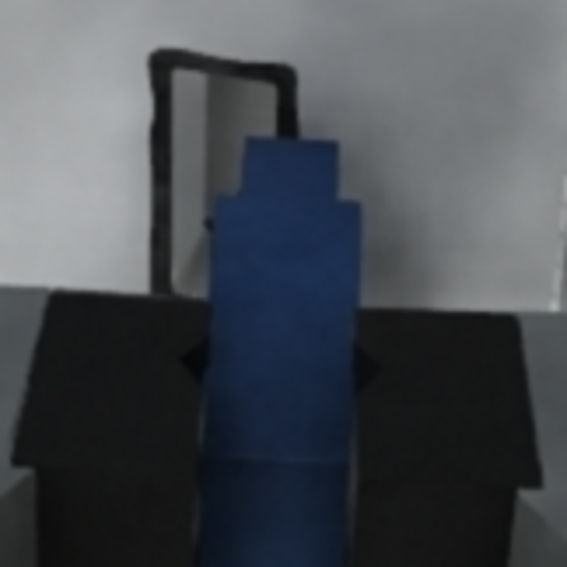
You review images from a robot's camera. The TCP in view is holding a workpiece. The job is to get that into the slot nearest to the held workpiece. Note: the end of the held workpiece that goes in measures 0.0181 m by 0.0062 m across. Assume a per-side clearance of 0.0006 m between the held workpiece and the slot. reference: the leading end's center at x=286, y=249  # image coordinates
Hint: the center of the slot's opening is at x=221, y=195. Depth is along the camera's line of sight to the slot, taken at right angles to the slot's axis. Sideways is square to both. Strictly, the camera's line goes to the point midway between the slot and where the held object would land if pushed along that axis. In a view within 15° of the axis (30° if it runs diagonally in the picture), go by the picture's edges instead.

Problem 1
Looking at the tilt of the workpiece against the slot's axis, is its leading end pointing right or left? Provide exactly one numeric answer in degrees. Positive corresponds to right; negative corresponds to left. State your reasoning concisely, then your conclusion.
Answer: Leading end at x=286, y=249
20 mm back along its center line: x=275, y=457
If it were straight, that would be at x=203, y=448
The difference has a component of 69.2 px right
At about 17.16 px/mm, that's 69.2 / 17.16 = 4.0 mm
Its tail end leans asin(4.0 / 20) = 12° that way, so its leading end points left
Final answer: -12
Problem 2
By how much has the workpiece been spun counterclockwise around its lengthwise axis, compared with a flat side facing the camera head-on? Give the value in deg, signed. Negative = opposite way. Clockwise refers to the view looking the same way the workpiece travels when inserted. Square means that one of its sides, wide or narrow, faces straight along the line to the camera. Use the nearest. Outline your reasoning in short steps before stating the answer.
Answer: Across its leading end, its midline runs from x=240, y=247 to x=331, y=252
Square to the camera, that would run from x=240, y=247 to x=331, y=252
So it's rolled about 0°
Final answer: 0
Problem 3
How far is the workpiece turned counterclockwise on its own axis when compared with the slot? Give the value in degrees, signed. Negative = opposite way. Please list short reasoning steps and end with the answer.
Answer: Across its leading end, its midline runs from x=240, y=247 to x=331, y=252
Matched to the slot, that would run from x=240, y=247 to x=331, y=251
So it's rolled about 0°
Final answer: 0
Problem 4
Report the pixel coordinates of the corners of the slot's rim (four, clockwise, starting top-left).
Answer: x=170, y=67, x=279, y=84, x=270, y=316, x=168, y=297
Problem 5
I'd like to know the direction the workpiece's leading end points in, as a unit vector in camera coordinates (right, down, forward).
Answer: [0.02, -0.43, 0.90]
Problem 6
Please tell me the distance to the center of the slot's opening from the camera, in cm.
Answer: 13.0 cm
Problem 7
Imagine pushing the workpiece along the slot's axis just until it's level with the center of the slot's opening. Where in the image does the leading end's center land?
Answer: x=293, y=231
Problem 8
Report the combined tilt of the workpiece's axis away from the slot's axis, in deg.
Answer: 12°
